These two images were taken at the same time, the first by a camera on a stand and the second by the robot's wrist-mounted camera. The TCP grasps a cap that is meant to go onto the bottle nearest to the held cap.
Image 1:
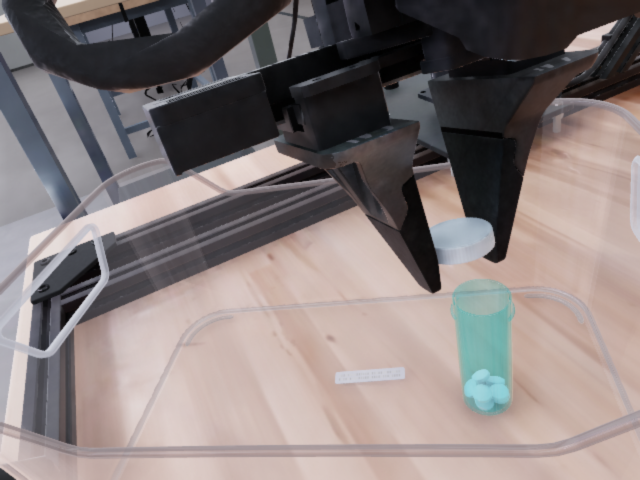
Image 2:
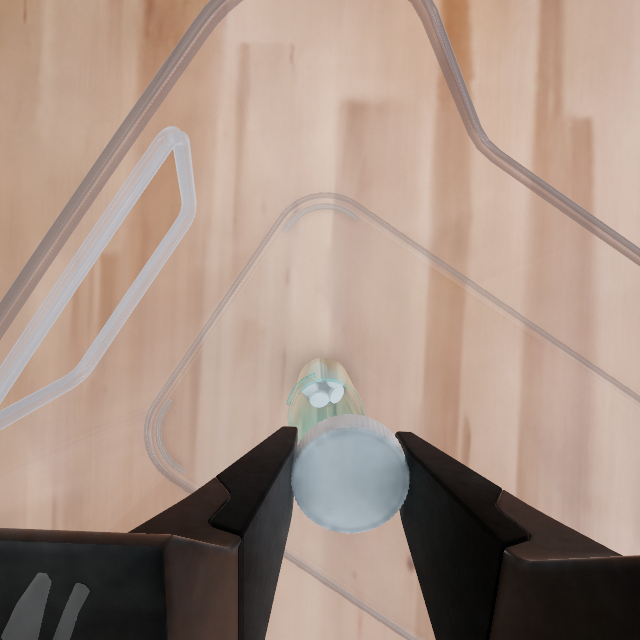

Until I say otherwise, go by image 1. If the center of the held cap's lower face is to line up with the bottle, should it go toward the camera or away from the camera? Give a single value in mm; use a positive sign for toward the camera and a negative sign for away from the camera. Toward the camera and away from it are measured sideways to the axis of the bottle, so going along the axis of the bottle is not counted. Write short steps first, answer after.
Image 1: leading end at (458,247), bottle at (481,296)
Image 2: leading end at (348,465), bottle at (326,417)
Let g be the gap along the axis, d the offset away from image 1's camera, and s the offset to the right in image 1
s ≈ -7.1 mm
In image 1 it looks 18.5 mm out along the axis: 0.75 g + 0.66 d + 0.01 s = 18.5
In image 2 it looks 4.3 mm across the axis (right is positive): -0.67 d - 0.74 s = 4.3
Solving: g = 23.5 mm, d = 1.4 mm
Final answer: 1.4

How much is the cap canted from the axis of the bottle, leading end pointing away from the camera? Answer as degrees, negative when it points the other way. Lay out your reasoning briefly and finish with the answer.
If it were straight, the cap would be seen about 54° from end-on
It's seen about 63° from end-on
Its tail end leans 63 - 54 = 9° away from the camera, so its leading end points toward the camera
Final answer: -9
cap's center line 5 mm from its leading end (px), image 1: (456,236)
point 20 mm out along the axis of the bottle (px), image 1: (479,256)
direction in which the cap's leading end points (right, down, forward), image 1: [0.28, 0.88, 0.38]
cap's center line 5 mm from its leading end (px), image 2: (350,478)
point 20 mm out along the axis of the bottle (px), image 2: (327,438)
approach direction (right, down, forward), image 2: [0.00, -0.01, 1.00]
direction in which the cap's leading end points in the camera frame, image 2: [0.01, -0.20, 0.98]
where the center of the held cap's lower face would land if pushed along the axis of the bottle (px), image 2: (342,435)
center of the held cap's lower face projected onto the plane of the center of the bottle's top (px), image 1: (462,294)
